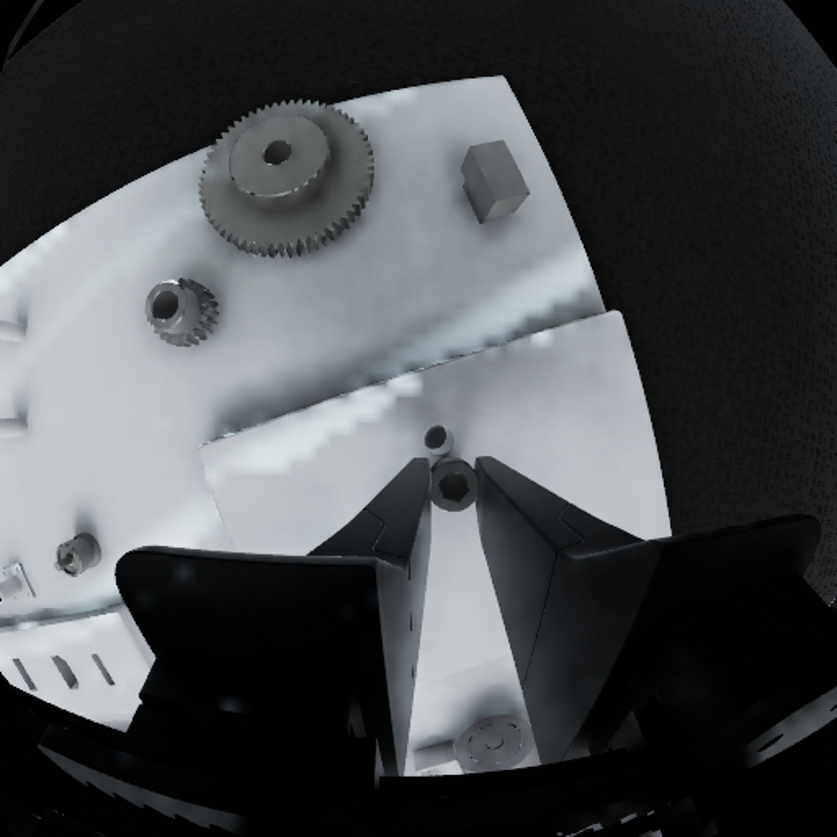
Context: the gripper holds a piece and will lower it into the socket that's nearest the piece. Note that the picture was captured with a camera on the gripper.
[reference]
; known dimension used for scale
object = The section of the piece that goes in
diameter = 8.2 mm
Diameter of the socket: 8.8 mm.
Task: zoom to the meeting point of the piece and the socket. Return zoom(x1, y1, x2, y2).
zoom(380, 400, 550, 570)
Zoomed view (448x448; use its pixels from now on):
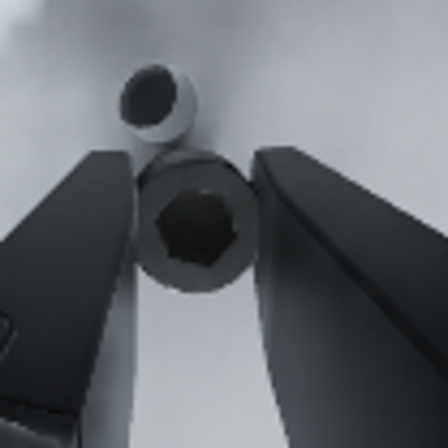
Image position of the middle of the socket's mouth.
[158, 103]
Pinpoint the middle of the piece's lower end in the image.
[175, 183]
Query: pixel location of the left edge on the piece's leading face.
[140, 183]
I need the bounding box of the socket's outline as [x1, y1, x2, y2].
[119, 65, 196, 142]
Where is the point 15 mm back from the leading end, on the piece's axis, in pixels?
[185, 204]
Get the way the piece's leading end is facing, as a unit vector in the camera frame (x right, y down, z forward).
[0.00, -0.02, 1.00]
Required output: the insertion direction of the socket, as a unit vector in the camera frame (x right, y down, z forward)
[-0.10, -0.05, 0.99]
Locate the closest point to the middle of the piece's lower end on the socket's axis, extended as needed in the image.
[159, 104]
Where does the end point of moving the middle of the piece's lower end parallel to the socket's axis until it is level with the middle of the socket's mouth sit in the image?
[174, 182]
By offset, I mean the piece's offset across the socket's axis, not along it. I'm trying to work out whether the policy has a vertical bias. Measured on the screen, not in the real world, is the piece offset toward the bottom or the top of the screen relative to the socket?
Bottom
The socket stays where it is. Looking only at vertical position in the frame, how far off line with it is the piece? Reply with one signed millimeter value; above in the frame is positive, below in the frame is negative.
-9 mm
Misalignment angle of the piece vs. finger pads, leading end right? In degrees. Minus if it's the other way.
0.6
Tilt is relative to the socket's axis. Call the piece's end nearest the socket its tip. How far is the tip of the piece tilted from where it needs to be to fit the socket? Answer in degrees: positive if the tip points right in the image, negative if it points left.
+5.4°
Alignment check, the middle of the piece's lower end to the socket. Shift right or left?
left
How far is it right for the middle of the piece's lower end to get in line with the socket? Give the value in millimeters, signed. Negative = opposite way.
-2
